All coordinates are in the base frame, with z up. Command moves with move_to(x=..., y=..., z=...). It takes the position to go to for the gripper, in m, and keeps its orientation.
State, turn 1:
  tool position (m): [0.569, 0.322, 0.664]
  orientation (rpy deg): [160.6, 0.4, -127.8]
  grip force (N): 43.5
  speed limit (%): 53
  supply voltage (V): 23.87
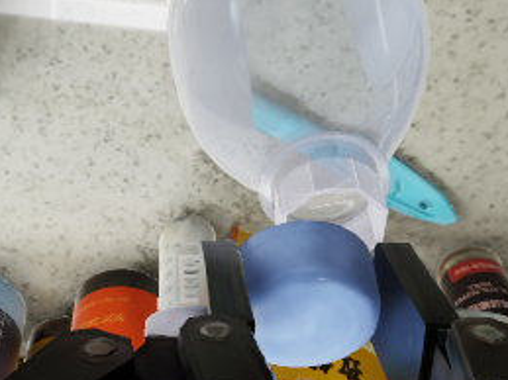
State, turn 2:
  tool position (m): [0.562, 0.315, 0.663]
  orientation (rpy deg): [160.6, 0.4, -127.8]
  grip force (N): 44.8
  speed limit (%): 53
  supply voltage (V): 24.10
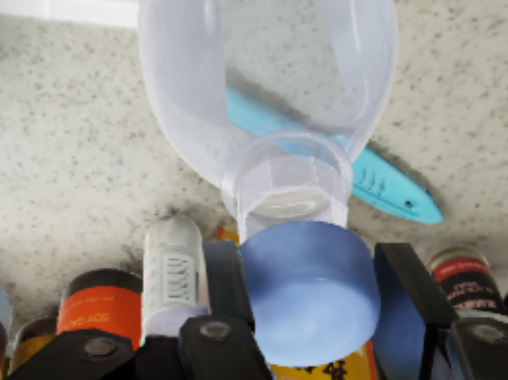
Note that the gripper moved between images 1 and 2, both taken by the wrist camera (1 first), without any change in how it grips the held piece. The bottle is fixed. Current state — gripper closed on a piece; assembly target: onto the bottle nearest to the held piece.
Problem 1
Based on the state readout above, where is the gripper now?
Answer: [0.562, 0.315, 0.663]
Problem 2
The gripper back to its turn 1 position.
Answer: move_to(x=0.569, y=0.322, z=0.664)
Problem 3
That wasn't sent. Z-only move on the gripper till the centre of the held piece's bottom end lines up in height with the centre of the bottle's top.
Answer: move_to(x=0.562, y=0.315, z=0.646)
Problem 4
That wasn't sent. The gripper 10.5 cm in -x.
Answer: move_to(x=0.457, y=0.315, z=0.663)
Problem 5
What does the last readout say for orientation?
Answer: [160.6, 0.4, -127.8]
